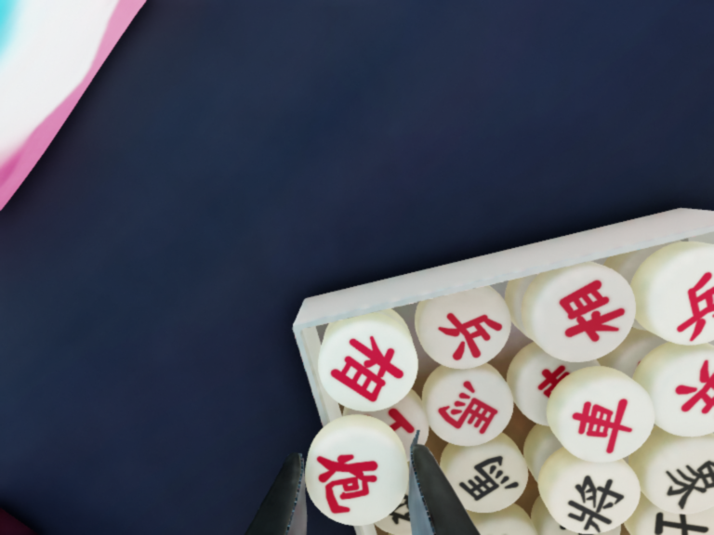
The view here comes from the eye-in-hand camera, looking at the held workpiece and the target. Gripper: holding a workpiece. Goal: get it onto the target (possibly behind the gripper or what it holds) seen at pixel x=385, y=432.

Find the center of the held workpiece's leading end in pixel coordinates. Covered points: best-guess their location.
[356, 458]

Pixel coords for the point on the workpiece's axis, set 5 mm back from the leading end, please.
[356, 469]

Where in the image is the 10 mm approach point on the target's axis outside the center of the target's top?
[388, 456]

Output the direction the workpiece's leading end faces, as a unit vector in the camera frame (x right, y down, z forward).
[0.00, -0.09, 1.00]

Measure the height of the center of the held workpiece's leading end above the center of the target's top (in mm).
10.3 mm

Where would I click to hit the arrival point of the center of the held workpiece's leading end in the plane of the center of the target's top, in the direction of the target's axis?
[356, 433]

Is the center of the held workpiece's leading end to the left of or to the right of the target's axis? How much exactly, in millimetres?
left, 8.7 mm

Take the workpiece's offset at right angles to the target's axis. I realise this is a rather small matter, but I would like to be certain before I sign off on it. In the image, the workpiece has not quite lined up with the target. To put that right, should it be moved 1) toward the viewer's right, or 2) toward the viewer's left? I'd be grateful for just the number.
1

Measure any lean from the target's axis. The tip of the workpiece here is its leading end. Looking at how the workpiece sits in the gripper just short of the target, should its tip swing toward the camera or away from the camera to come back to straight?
Its tip should swing 8° toward the camera.

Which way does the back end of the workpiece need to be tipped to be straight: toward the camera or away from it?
The back end needs to be tipped away from the camera.
